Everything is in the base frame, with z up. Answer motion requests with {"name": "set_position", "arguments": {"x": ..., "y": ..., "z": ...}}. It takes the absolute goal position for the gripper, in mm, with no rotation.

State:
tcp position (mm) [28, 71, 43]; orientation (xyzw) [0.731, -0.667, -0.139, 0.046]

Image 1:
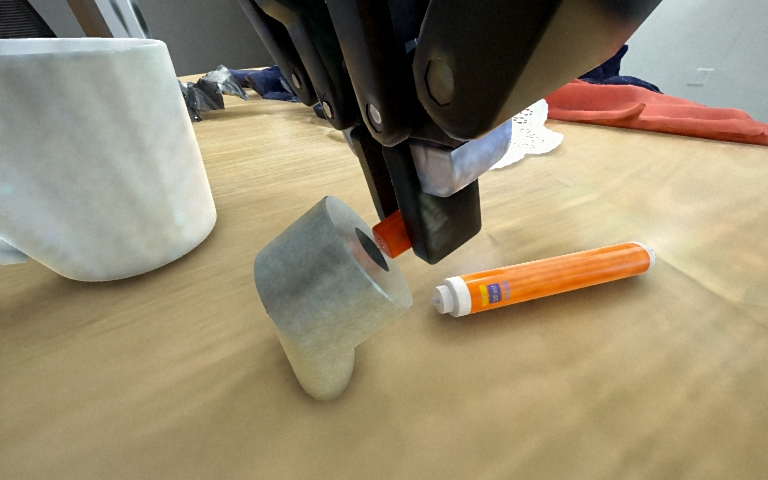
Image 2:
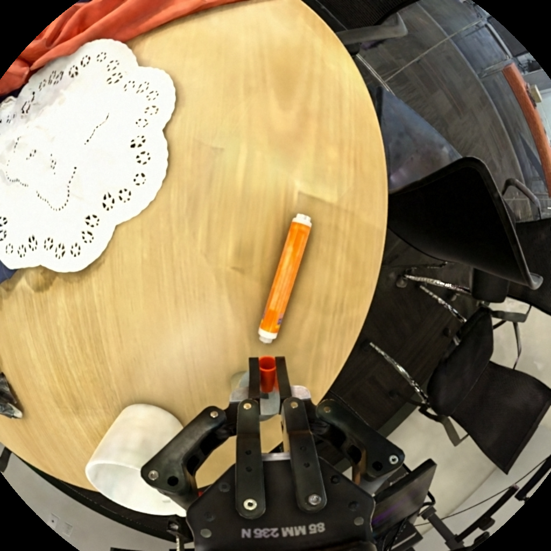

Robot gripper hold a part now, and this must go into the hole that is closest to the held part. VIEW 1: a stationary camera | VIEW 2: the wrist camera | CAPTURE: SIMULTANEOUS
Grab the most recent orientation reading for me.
[0.731, -0.667, -0.139, 0.046]
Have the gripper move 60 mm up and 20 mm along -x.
{"name": "set_position", "arguments": {"x": 8, "y": 71, "z": 103}}
